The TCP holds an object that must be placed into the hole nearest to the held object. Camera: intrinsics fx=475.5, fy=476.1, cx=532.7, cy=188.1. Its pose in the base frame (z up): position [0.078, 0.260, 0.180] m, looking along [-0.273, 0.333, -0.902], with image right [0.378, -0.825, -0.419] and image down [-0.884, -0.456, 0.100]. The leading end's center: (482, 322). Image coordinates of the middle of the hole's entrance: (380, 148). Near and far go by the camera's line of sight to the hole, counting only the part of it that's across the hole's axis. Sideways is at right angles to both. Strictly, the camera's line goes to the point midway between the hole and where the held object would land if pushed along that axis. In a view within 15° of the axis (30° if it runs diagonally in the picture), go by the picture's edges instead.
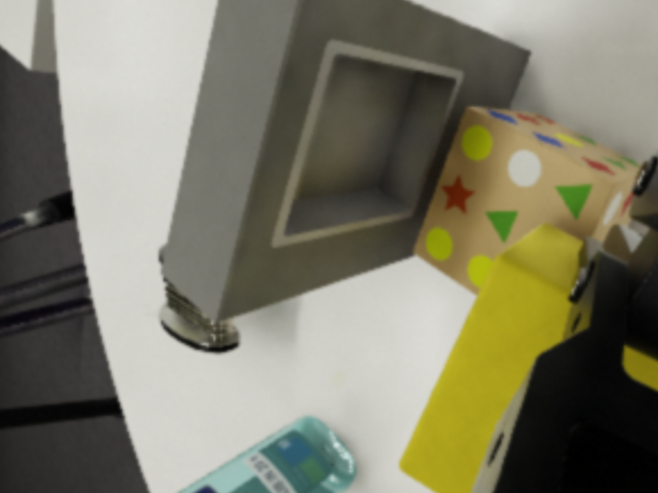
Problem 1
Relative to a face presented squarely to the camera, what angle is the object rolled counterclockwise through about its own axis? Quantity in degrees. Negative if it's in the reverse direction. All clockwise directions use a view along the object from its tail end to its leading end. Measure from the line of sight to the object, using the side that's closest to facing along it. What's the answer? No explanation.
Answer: +25
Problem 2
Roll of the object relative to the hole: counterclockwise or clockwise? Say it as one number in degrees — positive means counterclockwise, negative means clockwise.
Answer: -8
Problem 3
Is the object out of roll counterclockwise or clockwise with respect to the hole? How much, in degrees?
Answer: clockwise, 8°
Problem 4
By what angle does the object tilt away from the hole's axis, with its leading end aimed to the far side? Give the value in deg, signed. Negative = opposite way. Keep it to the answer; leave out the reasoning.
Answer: -10
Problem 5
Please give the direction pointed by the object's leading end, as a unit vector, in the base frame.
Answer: [0.01, 0.98, 0.19]
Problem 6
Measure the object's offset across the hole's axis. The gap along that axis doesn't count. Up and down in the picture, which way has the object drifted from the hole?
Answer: Down
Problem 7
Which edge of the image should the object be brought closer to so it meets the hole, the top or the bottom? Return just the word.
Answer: top
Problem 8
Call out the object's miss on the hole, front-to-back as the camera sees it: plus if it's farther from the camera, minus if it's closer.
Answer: -2.4 mm
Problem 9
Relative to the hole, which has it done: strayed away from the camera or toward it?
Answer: toward
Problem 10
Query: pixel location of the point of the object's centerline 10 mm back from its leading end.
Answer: (518, 342)
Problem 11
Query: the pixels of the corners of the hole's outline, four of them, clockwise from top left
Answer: (334, 52), (457, 78), (409, 211), (282, 237)
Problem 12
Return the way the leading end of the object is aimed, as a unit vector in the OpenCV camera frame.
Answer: [-0.88, -0.44, 0.16]
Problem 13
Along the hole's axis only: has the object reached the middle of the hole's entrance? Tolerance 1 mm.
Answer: no
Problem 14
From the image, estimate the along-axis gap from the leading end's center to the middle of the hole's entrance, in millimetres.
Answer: 56.1 mm
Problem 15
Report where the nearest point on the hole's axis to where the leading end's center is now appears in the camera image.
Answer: (536, 241)
